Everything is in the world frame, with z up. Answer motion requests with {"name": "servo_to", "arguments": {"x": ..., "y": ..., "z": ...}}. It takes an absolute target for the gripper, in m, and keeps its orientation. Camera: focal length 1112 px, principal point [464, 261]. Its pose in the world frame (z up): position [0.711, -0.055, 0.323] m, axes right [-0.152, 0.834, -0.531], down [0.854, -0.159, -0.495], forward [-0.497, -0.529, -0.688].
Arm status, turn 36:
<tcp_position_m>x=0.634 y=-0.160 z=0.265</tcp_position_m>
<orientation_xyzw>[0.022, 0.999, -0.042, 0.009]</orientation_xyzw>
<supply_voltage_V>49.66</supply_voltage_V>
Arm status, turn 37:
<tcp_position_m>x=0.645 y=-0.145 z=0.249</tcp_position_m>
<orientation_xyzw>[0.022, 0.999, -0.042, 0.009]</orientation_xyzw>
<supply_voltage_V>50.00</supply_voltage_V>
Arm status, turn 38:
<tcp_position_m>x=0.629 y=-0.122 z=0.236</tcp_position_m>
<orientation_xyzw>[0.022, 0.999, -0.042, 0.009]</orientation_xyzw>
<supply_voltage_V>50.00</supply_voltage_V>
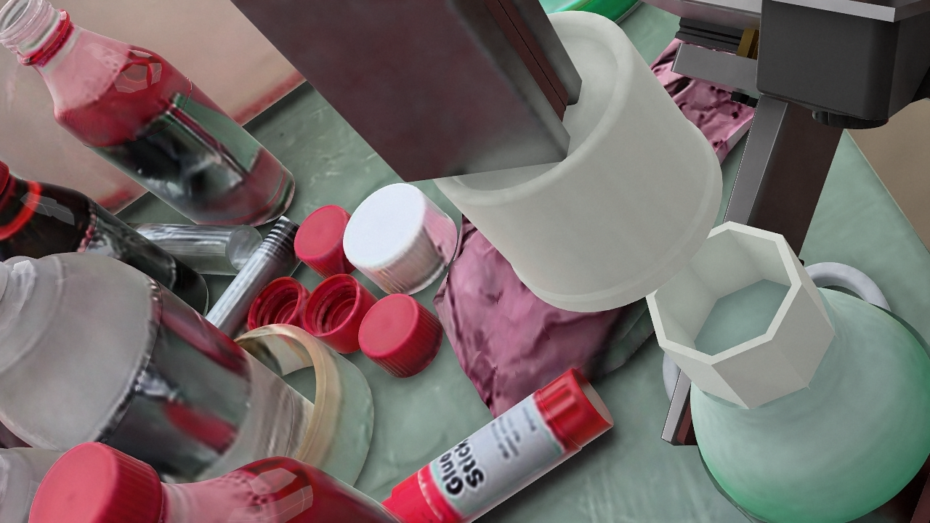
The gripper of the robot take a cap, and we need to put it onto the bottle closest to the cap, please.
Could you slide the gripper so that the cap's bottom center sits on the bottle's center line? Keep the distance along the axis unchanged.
{"name": "servo_to", "arguments": {"x": 0.623, "y": -0.120, "z": 0.236}}
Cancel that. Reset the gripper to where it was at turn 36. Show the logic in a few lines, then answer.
Now at x=0.629 y=-0.122 z=0.236
Move by x=0.005 y=-0.038 z=0.029
x: 0.629 + 0.005 = 0.634
y: -0.122 - 0.038 = -0.160
z: 0.236 + 0.029 = 0.265
Answer: {"name": "servo_to", "arguments": {"x": 0.634, "y": -0.160, "z": 0.265}}
